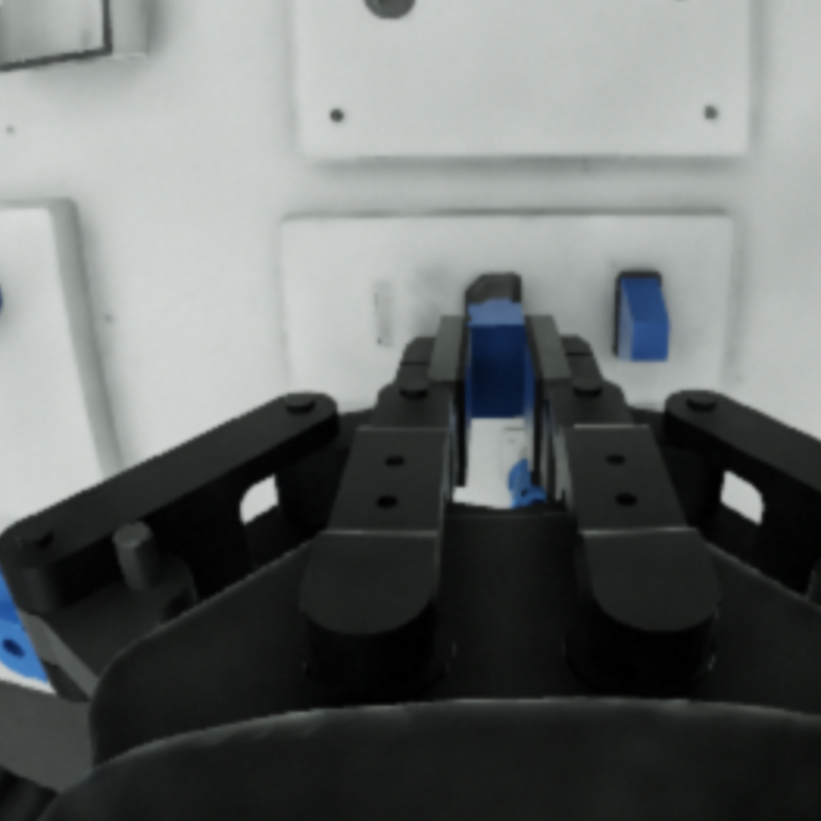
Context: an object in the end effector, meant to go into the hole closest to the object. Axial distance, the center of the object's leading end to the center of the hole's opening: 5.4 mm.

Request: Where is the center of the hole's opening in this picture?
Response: (493,317)
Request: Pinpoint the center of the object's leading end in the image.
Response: (494,333)
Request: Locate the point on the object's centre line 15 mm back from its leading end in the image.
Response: (495,353)
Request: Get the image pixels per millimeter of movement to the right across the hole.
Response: 4.0
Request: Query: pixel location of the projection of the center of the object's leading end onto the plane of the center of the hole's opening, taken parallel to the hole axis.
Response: (494,326)
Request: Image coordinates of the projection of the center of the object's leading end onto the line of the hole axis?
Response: (493,324)
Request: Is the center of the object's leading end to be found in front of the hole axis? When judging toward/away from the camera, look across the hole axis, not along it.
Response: No
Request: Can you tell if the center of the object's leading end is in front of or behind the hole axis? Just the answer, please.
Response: Behind
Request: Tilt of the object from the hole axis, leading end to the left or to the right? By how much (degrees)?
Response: 1° left
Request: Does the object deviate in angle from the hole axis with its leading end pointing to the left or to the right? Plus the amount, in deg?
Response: 1° left
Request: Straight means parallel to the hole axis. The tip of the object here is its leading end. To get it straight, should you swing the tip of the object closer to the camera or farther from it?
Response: closer
